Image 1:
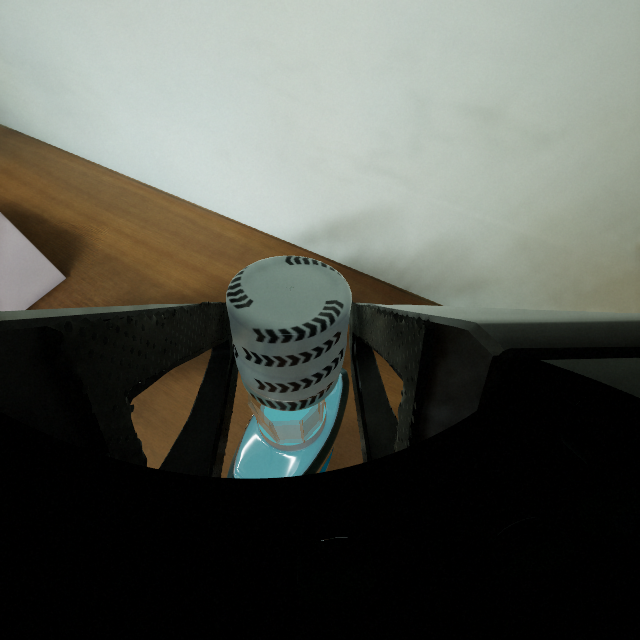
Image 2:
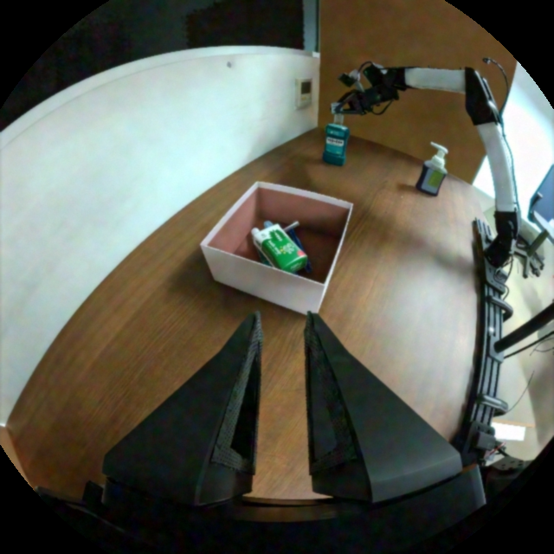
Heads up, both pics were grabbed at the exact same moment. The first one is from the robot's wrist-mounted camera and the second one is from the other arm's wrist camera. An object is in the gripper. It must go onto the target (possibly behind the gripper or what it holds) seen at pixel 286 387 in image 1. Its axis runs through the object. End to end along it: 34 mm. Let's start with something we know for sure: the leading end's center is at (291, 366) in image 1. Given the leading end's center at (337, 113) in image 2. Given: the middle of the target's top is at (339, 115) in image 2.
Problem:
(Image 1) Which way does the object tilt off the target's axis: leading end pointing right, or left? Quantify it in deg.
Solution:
left, 5 degrees
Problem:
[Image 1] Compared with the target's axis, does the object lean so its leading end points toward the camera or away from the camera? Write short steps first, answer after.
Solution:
Leading end at (291, 366)
30 mm back along its center line: (290, 298)
If it were straight, that would be at (283, 312)
The difference has a component of 13.5 px away from the camera
At about 3.12 px/mm, that's 13.5 / 3.12 = 4.3 mm
Its top leans asin(4.3 / 30) = 8° that way, so its leading end points toward the camera
So: toward
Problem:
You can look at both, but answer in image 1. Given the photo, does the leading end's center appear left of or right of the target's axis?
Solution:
right
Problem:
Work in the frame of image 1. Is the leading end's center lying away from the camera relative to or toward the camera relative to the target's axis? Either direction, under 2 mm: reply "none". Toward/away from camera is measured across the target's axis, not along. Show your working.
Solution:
Image 1: leading end at (291, 366), target at (286, 387)
Image 2: leading end at (337, 113), target at (339, 115)
Let g be the gap along the axis, d the offset away from image 1's camera, and s the offset to the right in image 1
s ≈ 2.6 mm
In image 1 it looks 6.0 mm out along the axis: 0.38 g + 0.92 d - 0.03 s = 6.0
In image 2 it looks 3.5 mm out along the axis: 0.98 g - 0.09 d + 0.18 s = 3.5
Solving: g = 3.6 mm, d = 5.1 mm
So: away
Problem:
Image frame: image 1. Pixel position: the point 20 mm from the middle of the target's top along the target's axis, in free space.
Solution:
(280, 358)
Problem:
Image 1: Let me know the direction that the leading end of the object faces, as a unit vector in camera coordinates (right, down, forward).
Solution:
[-0.07, 0.70, 0.71]
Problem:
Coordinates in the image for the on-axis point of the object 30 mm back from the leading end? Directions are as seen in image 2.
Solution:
(336, 104)
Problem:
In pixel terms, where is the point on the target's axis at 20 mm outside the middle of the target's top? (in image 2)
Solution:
(339, 108)
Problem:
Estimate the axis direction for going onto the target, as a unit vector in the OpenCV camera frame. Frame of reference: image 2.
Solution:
[0.02, 0.58, 0.81]
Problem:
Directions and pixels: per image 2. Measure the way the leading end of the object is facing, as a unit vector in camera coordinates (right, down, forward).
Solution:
[0.17, 0.61, 0.77]
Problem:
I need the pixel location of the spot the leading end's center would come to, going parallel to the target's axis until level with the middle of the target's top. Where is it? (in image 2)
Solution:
(337, 114)
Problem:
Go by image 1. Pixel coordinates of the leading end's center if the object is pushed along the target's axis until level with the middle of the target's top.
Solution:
(291, 371)
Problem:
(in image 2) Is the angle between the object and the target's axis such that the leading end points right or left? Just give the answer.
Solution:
right
